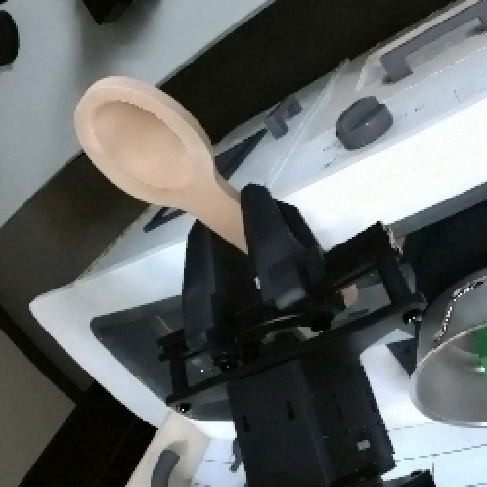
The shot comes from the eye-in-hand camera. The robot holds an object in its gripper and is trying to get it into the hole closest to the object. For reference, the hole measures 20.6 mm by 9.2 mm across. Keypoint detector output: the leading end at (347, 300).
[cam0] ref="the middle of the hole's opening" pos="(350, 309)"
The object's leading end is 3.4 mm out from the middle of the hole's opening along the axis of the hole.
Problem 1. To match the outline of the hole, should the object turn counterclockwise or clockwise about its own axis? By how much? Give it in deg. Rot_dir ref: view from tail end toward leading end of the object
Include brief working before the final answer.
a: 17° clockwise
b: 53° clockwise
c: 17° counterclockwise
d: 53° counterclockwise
Across its leading end, its midline runs from (338, 305) to (355, 295)
Matched to the hole, that would run from (338, 302) to (356, 298)
So it's rolled about 17° counterclockwise
Answer: a

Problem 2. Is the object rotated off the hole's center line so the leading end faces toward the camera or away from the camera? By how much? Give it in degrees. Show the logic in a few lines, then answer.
If it were straight, the object would be seen about 36° from end-on
It's seen about 38° from end-on
Its tail end leans 38 - 36 = 2° away from the camera, so its leading end points toward the camera
Answer: Toward, 2°

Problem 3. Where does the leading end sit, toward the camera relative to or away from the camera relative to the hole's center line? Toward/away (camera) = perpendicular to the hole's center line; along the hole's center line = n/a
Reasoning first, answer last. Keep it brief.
Leading end at (347, 300), hole at (350, 309)
Gap along the axis ≈ 3.4 mm
Pushed straight in, it lands at (350, 302)
Its miss has a component of 3.2 px away from the camera
Scale that way ≈ 1.59 px/mm
Offset = 3.2 / 1.59 = 2.0 mm
Answer: Away

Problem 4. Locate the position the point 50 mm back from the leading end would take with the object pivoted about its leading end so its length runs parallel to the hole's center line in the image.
(286, 263)

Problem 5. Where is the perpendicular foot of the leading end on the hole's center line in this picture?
(346, 307)
